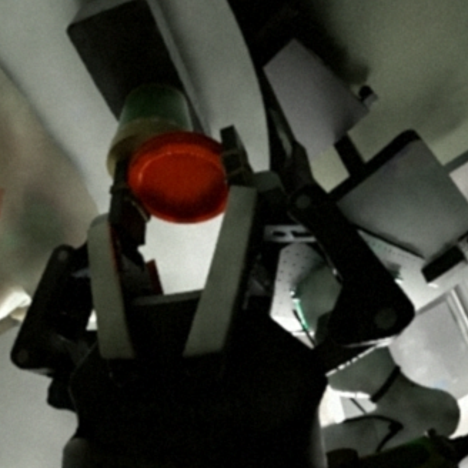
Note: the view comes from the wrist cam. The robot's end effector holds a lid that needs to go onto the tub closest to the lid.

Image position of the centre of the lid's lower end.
[183, 177]

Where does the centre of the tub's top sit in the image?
[153, 168]

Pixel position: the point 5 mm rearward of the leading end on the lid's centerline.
[182, 184]

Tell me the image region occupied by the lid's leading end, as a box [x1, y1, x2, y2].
[128, 130, 239, 216]

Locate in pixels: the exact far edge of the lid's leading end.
[182, 216]

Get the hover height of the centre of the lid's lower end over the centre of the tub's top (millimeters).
9.8

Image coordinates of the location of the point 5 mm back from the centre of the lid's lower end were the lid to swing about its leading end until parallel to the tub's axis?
[184, 186]

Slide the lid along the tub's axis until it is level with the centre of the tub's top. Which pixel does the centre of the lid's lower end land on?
[182, 162]

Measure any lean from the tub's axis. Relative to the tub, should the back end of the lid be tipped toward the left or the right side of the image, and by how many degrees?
Toward the right side, 6 degrees

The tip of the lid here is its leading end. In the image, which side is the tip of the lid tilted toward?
Right

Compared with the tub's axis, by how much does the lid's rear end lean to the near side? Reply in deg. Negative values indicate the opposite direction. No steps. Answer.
9

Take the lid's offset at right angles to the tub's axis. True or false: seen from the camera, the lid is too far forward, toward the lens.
True

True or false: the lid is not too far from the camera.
True
